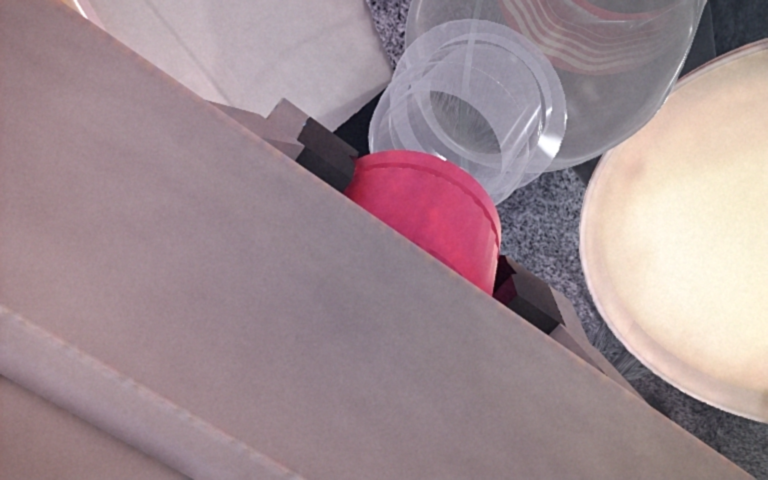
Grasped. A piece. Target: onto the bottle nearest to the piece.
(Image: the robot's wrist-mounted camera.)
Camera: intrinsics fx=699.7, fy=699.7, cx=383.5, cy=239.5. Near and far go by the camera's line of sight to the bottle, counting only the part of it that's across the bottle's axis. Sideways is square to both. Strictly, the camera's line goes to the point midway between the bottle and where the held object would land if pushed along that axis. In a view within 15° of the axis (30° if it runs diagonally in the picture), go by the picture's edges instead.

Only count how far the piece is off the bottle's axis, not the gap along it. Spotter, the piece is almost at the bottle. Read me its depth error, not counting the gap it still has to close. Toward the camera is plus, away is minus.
-12.6 mm
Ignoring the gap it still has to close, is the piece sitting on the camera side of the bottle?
No
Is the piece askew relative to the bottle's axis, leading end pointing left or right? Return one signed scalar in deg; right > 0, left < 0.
-13.0
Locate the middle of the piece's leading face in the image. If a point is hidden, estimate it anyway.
(408, 229)
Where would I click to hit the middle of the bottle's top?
(437, 154)
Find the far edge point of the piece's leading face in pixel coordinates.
(365, 283)
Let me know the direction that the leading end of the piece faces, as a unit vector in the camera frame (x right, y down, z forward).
[0.20, -0.60, 0.77]
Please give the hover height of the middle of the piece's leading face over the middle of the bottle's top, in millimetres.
4.4 mm
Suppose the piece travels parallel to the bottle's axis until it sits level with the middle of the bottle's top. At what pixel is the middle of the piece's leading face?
(418, 217)
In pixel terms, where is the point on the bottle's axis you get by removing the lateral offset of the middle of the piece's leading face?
(427, 166)
